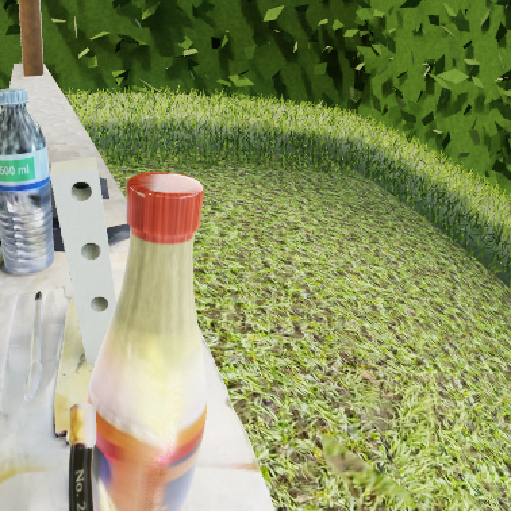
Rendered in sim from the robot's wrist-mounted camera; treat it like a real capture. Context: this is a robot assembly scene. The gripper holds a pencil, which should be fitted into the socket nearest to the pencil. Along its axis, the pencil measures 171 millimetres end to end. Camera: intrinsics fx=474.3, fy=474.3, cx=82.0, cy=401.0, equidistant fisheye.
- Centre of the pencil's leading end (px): (82, 409)
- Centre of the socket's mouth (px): (90, 251)
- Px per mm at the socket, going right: 1.4
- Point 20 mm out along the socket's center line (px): (91, 264)
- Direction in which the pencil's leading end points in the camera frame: [-0.03, -0.75, 0.66]
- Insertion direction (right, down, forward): [-0.01, -0.71, 0.70]
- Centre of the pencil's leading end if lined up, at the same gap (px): (100, 409)
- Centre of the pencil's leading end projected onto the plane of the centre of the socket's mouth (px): (79, 251)
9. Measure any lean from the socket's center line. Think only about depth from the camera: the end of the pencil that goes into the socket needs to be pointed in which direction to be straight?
Away from the camera
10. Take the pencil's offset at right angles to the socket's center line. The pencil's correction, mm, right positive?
8.2 mm
